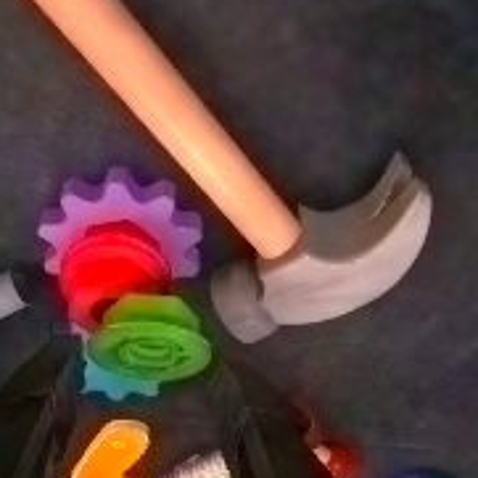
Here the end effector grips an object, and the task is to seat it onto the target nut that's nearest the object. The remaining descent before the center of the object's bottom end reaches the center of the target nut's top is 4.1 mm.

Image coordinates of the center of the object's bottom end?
[151, 316]

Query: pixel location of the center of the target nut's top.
[111, 314]

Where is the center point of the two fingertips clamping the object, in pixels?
[149, 345]

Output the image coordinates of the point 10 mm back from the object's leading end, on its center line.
[149, 347]

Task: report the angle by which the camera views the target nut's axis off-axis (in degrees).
49°

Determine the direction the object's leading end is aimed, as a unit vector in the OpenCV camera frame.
[0.04, -0.83, 0.55]

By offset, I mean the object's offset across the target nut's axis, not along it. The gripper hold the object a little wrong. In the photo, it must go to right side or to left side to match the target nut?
Left side

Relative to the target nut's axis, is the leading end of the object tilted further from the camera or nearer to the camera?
Nearer

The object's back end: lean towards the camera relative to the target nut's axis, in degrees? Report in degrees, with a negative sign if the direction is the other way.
-11

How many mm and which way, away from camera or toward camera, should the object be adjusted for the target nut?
5.1 mm away from the camera.
